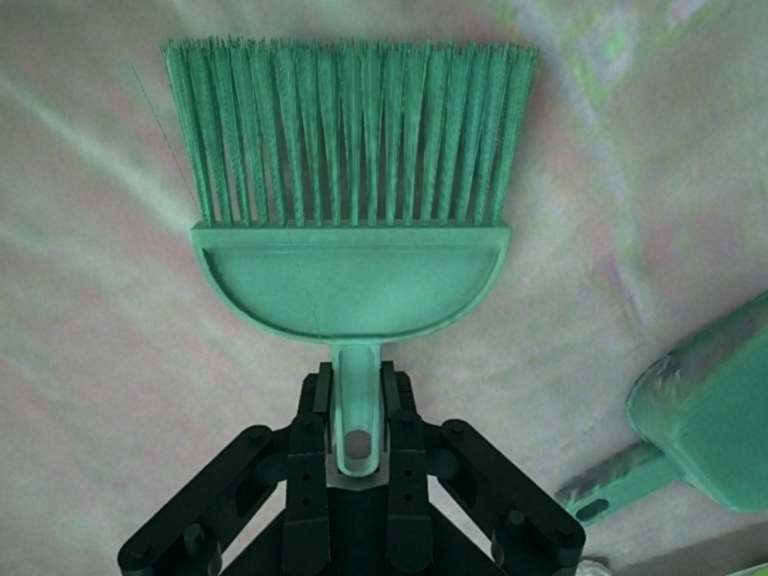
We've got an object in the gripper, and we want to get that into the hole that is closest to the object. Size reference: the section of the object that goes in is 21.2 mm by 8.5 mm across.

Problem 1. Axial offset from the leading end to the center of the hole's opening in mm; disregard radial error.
1.8 mm
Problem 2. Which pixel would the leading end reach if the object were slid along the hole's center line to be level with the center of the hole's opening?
[358, 473]
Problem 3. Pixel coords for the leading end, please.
[358, 470]
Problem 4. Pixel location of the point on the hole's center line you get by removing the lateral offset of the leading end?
[358, 463]
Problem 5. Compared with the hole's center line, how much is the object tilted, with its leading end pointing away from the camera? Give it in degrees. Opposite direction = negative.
-1
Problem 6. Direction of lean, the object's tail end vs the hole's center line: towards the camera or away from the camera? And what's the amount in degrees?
away, 1°
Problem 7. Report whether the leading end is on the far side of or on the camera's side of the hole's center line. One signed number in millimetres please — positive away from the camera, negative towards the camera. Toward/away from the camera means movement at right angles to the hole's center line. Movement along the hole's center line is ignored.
-5.1
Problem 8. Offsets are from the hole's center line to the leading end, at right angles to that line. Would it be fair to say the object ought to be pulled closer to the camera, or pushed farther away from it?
pushed
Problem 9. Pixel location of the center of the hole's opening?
[358, 465]
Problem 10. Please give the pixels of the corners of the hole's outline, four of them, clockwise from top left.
[337, 458], [379, 457], [379, 472], [336, 473]
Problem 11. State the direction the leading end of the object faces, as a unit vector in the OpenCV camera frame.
[-0.01, 0.90, 0.44]
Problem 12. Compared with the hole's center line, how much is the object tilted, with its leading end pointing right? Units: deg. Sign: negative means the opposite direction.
-1
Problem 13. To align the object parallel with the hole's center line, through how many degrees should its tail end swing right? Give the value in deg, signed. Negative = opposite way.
-1
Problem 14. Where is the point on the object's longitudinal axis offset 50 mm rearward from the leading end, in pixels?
[357, 394]
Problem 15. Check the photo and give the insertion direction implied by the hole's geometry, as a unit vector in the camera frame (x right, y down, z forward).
[0.01, 0.89, 0.46]
